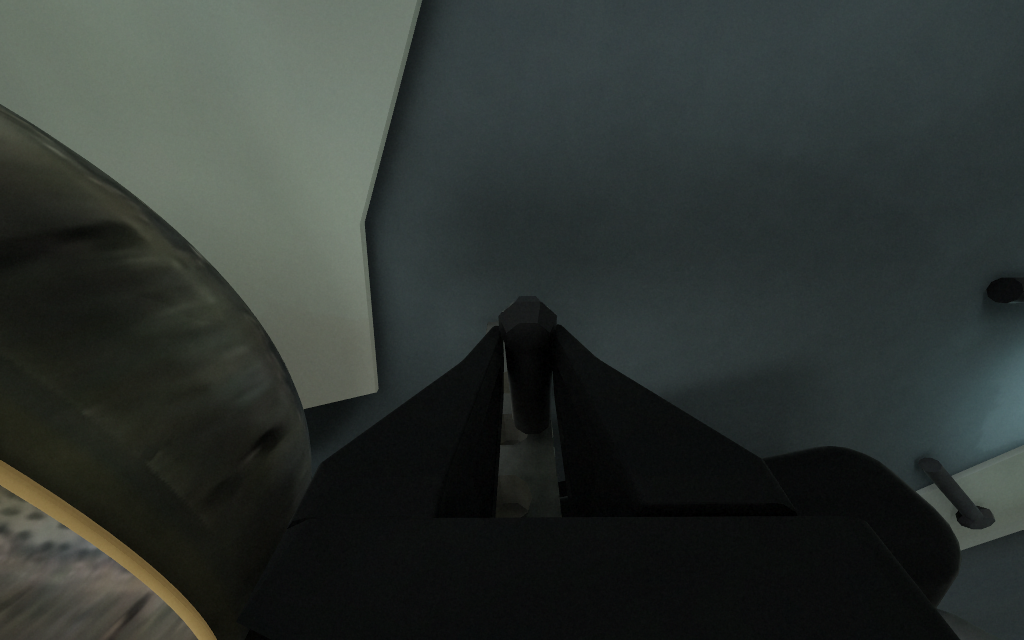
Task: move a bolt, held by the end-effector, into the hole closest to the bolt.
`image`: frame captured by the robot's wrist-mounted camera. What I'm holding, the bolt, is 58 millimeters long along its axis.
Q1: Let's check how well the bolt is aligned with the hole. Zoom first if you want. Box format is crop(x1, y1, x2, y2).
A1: crop(420, 280, 620, 480)
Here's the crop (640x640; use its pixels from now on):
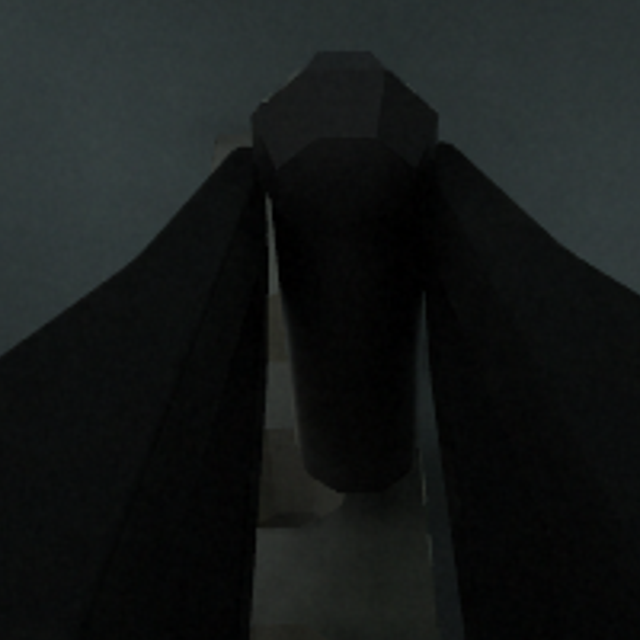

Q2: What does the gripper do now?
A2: Swing the bolt's rear end 8.6 deg further from the camera, pivoting on its leading end. Move the bolt 9.8 mm to the left and 0.8 mm further from the camera. Then push it straight in.
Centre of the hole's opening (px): [285, 475]
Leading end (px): [357, 441]
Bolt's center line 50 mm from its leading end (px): [346, 135]
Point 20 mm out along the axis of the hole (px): [273, 359]
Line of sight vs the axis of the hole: 42.9 deg

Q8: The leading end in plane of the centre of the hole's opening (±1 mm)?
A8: No
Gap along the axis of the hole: 5.9 mm
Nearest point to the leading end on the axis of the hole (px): [282, 442]
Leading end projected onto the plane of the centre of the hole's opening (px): [359, 474]
